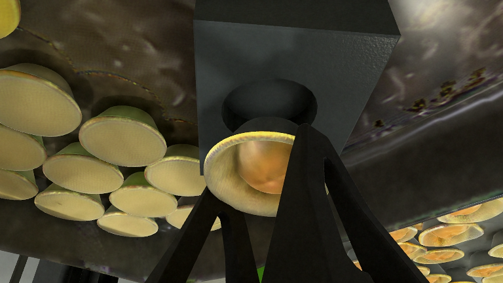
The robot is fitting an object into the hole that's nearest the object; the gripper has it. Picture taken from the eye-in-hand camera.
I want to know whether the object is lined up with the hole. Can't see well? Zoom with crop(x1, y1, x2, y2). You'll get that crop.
crop(160, 40, 350, 230)
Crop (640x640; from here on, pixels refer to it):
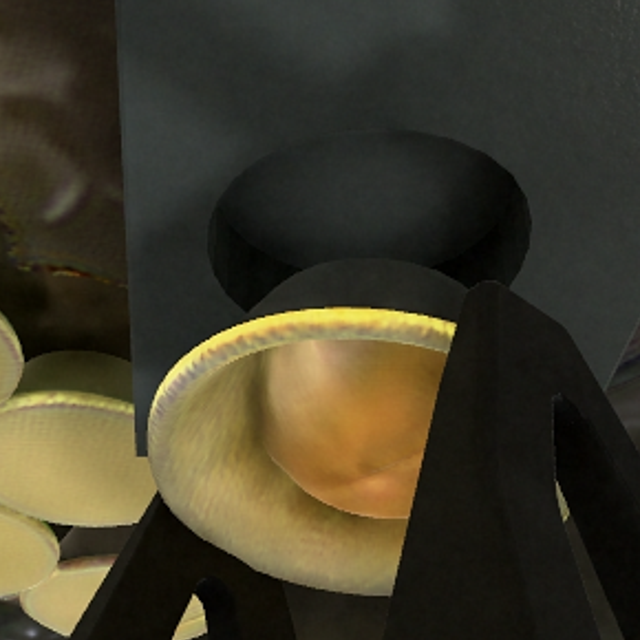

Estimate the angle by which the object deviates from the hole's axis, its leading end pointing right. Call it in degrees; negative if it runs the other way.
5.7

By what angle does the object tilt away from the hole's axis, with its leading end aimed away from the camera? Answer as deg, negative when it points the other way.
7.1

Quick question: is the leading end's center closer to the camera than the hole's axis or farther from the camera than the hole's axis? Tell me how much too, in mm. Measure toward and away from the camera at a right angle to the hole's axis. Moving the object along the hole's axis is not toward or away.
Closer, 0.6 mm
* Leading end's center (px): (376, 343)
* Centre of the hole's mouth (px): (370, 248)
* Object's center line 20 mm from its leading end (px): (364, 463)
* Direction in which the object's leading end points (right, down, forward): [0.11, -0.73, 0.68]
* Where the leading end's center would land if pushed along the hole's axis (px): (372, 245)
